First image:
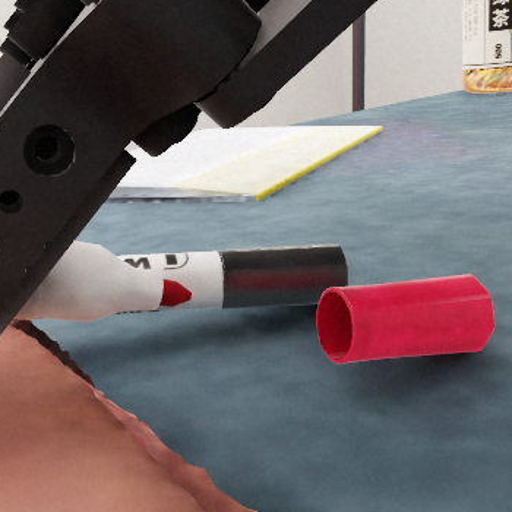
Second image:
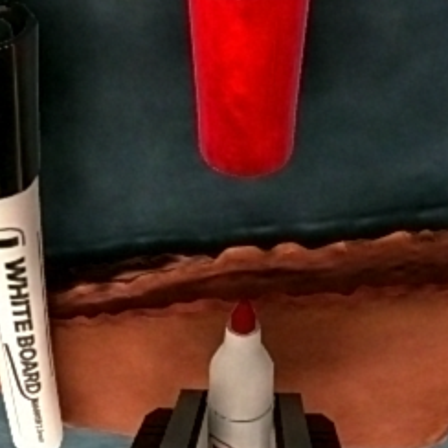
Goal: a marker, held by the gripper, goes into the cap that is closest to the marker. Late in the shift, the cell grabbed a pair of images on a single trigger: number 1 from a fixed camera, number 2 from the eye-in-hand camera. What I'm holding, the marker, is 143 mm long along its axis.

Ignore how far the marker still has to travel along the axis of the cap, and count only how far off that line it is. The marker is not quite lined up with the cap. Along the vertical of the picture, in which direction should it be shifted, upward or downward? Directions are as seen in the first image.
Downward
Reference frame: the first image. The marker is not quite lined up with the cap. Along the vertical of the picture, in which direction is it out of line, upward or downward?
Upward
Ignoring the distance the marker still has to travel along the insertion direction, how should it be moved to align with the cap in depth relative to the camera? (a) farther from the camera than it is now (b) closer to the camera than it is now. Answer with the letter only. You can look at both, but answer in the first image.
a
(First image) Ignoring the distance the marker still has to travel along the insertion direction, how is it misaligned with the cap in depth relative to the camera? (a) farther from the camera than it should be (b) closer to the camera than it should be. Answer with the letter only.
b
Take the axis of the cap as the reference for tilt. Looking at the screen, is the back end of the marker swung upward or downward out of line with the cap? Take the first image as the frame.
upward
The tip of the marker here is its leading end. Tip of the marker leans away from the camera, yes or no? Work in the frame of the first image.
Yes
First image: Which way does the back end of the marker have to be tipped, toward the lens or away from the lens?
Away from the lens
